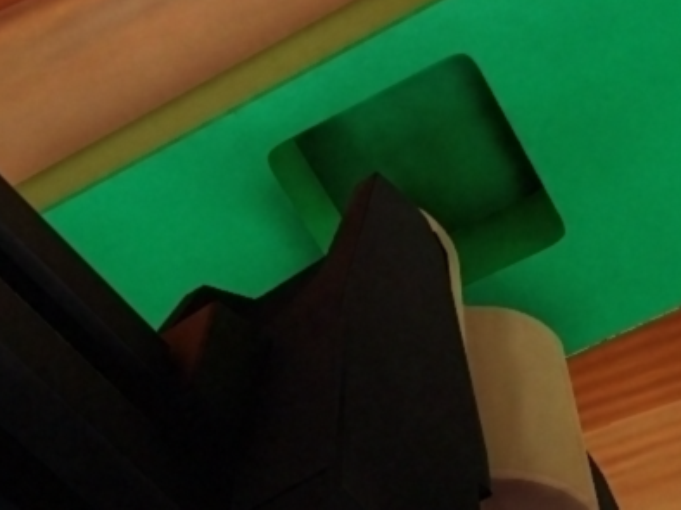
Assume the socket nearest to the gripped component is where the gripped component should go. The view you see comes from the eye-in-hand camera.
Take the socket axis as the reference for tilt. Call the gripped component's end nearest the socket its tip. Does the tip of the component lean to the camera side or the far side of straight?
It leans to the camera side, by 4°.
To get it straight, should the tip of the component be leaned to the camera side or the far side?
Lean it 4° to the far side.
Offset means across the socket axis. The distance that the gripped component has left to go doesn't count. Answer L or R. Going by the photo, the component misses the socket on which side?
L
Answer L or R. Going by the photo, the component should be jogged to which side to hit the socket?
R
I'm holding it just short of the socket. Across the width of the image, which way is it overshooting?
To the left.
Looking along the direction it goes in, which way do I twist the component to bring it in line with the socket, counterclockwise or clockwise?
Twist it 14° clockwise.
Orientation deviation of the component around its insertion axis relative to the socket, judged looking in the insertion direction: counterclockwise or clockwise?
counterclockwise
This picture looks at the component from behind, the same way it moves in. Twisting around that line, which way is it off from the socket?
Counterclockwise.
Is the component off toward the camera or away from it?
away
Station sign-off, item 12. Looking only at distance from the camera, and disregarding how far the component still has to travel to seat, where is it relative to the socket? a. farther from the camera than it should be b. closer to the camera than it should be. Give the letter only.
a
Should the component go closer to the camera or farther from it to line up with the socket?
Closer
